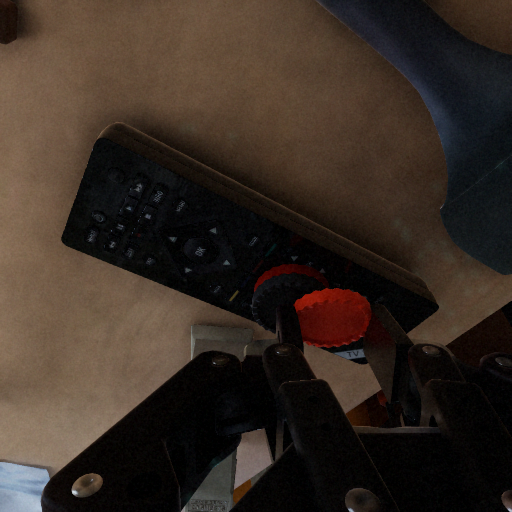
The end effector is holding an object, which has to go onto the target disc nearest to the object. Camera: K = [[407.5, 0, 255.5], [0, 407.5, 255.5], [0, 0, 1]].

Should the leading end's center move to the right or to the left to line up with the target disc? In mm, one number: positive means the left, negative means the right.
+15
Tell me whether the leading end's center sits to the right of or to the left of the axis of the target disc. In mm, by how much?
15 mm right
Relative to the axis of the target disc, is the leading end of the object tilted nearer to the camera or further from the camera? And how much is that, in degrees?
6.5 deg nearer
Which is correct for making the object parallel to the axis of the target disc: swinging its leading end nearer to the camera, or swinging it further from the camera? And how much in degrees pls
6.5 deg further
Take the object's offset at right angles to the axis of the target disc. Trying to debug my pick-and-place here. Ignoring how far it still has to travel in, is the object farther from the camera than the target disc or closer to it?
Closer
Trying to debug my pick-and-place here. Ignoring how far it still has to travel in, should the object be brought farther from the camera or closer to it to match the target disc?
Farther
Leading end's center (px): (329, 312)
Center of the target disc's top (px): (291, 311)
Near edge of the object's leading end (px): (327, 287)
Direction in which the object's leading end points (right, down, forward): [0.00, -0.73, 0.69]
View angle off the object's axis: 55.2 deg
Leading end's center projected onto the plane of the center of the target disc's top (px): (328, 306)
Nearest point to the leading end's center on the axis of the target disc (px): (291, 317)
